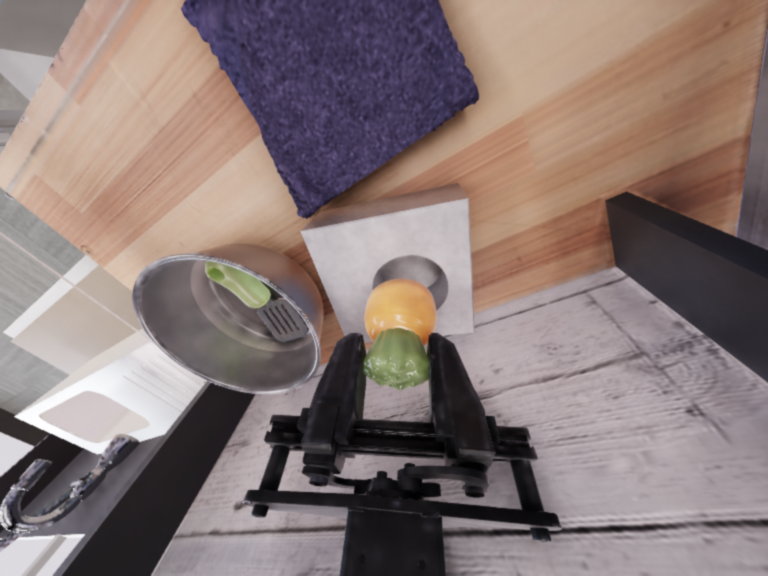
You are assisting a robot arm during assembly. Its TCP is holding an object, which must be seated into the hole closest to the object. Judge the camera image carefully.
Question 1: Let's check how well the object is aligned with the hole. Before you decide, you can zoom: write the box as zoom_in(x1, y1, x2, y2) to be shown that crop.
zoom_in(290, 210, 510, 430)
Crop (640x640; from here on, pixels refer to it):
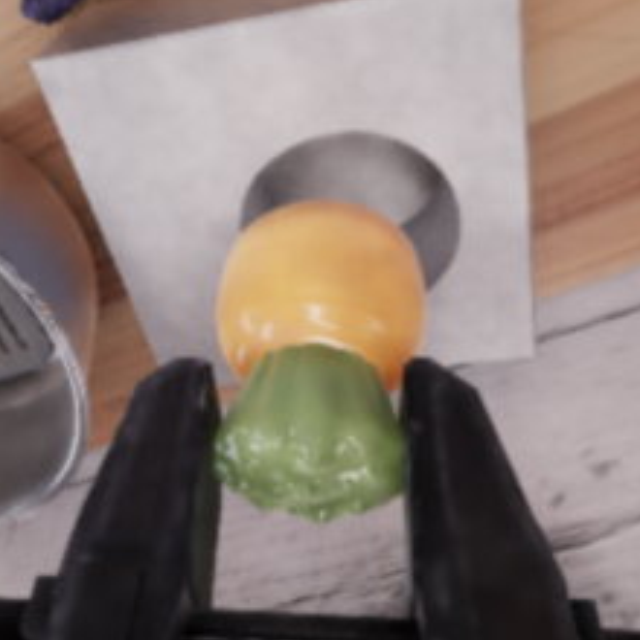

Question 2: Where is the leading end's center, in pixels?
(324, 263)

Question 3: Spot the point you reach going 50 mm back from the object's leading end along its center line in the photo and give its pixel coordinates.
(310, 504)

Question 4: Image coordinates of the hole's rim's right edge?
(462, 237)

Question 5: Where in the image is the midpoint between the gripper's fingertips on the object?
(311, 391)

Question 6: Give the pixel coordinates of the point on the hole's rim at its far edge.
(342, 317)

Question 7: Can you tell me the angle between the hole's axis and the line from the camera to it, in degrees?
34 deg

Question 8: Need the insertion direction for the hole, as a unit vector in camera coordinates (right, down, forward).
[0.10, -0.56, 0.82]

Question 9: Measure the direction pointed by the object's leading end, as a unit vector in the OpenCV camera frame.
[0.09, -0.69, 0.72]

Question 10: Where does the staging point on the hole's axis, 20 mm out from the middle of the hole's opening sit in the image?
(346, 296)

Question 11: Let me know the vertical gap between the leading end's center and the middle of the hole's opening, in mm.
2.7 mm

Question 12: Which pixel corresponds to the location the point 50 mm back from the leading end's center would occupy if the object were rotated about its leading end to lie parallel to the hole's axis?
(309, 471)

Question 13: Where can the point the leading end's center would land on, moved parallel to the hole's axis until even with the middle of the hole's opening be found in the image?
(324, 255)

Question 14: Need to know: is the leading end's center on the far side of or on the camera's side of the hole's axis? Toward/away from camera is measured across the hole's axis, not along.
far side

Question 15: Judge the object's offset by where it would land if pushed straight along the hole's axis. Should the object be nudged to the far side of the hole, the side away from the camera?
No

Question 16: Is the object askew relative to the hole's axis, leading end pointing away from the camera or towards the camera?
towards

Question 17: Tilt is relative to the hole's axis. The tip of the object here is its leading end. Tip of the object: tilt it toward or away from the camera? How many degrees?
Away, 10°
